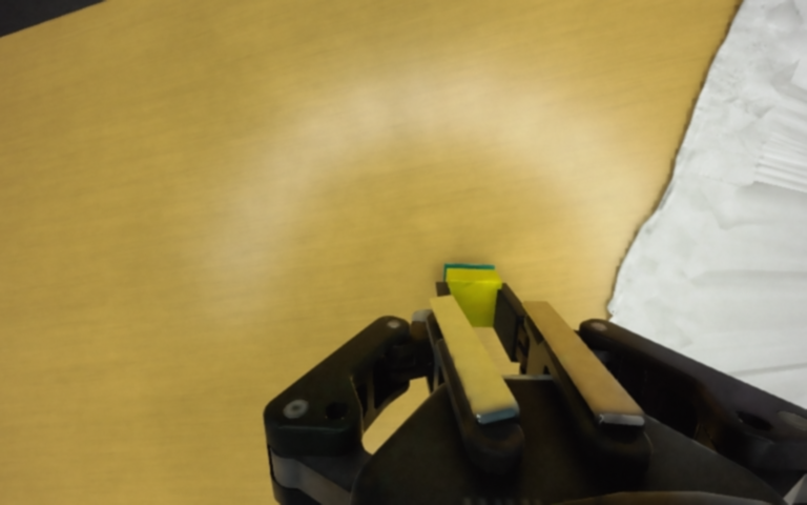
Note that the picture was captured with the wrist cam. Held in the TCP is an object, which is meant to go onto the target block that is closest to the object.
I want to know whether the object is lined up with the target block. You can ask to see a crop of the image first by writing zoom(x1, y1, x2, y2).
zoom(400, 240, 510, 350)
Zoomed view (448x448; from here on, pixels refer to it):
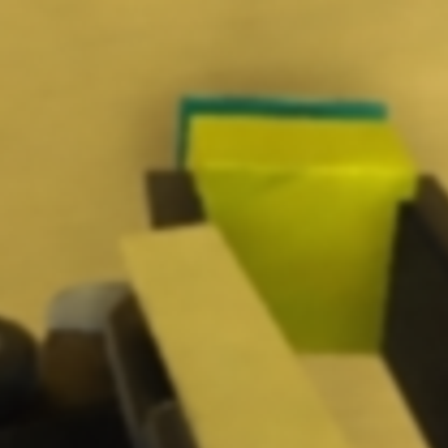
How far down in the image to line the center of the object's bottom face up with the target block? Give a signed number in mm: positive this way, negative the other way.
-0.3
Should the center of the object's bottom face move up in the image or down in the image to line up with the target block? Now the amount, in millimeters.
Up, 0.3 mm
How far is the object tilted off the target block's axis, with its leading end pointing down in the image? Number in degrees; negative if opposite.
-23
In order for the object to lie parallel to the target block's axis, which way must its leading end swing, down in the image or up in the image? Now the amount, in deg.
Down, 23 deg
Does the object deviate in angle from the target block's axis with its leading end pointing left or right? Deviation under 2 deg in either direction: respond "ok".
Left
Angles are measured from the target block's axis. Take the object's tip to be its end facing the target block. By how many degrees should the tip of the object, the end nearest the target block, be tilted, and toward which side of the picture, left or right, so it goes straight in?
7° to the right
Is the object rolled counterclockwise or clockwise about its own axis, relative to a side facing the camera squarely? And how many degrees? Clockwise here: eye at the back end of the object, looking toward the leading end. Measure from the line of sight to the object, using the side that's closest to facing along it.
Clockwise, 20 deg
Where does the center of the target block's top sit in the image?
[279, 195]
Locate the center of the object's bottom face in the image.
[281, 206]
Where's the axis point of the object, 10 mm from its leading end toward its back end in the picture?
[292, 243]
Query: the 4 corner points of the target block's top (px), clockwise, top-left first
[178, 94], [389, 102], [383, 299], [172, 285]
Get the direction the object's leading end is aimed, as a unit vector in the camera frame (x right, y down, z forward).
[0.04, -0.36, 0.93]
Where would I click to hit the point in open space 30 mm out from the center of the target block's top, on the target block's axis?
[284, 215]
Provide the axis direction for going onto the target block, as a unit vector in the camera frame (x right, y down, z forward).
[0.18, 0.03, 0.98]
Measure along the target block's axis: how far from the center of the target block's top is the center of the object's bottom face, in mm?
Unclear when looking along the axis: roughly 11 to 31 mm. A look from the side would help.
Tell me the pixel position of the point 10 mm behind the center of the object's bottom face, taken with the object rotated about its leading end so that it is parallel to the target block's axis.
[282, 213]
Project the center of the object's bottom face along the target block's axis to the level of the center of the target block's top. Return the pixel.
[279, 197]
